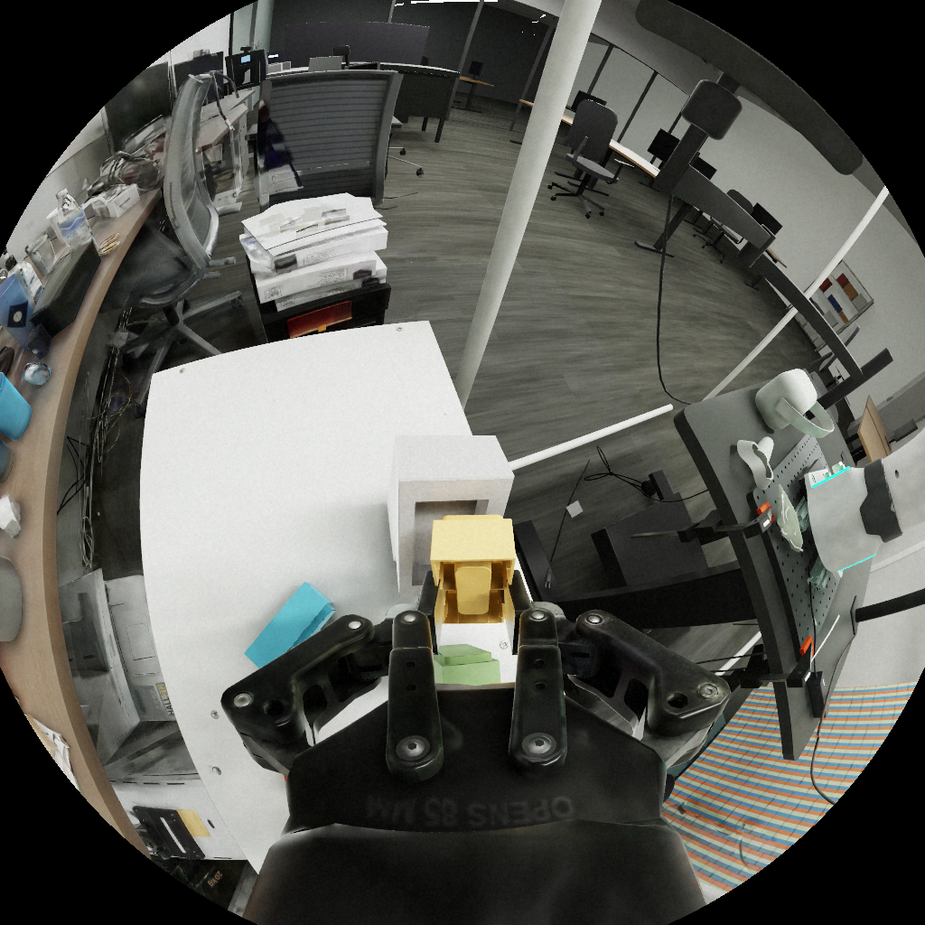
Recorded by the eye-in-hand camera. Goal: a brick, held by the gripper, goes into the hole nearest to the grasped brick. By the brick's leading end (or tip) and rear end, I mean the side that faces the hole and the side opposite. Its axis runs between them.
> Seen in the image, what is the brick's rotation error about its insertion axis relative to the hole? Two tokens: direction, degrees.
anticlockwise 9
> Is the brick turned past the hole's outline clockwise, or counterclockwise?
counterclockwise
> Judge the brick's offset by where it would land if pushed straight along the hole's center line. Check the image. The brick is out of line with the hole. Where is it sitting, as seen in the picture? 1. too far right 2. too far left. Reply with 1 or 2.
1
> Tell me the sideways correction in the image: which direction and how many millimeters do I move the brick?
Left, 11.9 mm
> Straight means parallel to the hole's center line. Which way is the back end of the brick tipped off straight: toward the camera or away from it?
The back end is tipped away from the camera.
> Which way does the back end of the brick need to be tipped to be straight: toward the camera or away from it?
The back end needs to be tipped toward the camera.
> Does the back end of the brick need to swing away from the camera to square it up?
No
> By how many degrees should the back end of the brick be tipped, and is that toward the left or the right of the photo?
11°, toward the right.
